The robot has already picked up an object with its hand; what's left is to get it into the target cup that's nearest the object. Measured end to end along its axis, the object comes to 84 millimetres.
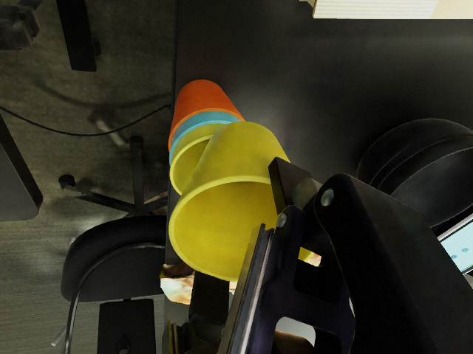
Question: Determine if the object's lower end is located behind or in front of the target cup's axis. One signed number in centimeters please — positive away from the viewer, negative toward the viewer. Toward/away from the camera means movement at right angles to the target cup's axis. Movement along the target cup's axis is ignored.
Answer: -2.1
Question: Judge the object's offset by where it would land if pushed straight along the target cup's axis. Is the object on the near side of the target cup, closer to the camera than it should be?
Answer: Yes
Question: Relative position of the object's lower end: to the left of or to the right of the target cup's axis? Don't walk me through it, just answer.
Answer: right
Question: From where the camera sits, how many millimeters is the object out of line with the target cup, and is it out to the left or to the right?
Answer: 24 mm, to the right
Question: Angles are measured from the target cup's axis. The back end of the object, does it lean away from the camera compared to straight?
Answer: No
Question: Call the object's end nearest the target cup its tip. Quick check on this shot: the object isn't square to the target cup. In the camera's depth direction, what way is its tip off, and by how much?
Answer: Away from the camera, 10.7°
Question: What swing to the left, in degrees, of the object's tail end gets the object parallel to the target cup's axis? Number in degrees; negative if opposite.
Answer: -10.3
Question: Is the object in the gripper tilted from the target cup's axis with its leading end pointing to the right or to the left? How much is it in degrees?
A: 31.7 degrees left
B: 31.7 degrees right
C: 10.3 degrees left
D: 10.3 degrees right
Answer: D
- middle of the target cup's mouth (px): (217, 173)
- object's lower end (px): (243, 154)
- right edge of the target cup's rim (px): (260, 161)
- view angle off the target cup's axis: 44.0 degrees
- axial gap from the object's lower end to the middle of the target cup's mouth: 0.9 cm
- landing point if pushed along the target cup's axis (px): (240, 146)
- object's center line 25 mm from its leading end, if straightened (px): (251, 176)
